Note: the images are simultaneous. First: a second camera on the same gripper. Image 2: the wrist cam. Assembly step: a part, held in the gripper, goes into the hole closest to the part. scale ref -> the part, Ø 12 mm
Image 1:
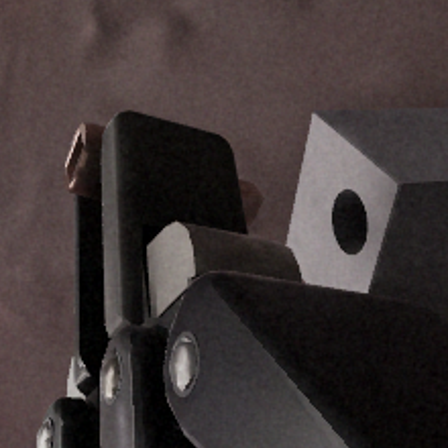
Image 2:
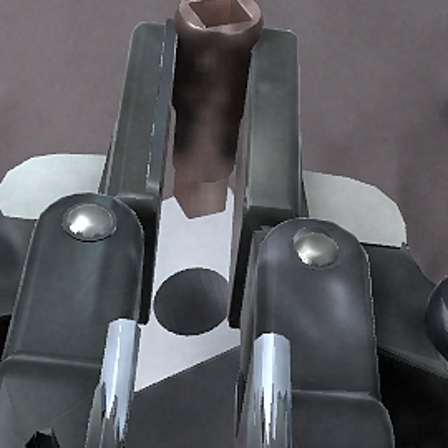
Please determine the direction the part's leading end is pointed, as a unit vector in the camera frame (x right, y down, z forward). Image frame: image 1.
[0.88, 0.24, 0.41]

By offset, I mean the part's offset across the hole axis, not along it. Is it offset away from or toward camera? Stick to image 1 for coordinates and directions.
Toward

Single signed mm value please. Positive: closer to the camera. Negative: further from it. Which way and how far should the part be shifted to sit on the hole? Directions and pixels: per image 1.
-2.6

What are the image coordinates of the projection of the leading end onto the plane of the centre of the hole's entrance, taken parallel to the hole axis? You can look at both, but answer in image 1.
(353, 197)

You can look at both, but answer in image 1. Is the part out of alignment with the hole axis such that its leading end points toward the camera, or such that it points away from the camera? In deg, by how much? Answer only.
Away, 6°

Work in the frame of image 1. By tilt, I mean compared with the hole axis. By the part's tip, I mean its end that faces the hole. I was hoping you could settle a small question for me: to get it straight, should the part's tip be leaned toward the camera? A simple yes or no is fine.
Yes

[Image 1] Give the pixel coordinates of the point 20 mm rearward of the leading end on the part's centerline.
(153, 177)

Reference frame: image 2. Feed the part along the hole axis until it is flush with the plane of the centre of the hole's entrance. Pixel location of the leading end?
(222, 286)

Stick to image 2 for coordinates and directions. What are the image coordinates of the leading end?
(198, 203)

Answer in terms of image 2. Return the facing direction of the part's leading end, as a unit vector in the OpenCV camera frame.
[-0.06, 0.81, 0.58]

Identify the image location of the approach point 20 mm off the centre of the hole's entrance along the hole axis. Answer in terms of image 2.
(168, 225)

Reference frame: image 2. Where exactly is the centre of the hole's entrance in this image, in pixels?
(192, 301)

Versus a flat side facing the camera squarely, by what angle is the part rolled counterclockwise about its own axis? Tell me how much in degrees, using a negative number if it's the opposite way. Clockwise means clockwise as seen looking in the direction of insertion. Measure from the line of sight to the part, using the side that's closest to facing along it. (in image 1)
-22

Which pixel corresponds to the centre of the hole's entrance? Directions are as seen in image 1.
(348, 222)

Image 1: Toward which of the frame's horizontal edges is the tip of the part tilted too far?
Toward the bottom edge

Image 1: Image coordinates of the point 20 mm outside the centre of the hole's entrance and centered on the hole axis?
(256, 230)

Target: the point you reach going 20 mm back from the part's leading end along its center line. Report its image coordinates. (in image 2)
(210, 95)

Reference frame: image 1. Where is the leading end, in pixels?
(253, 204)
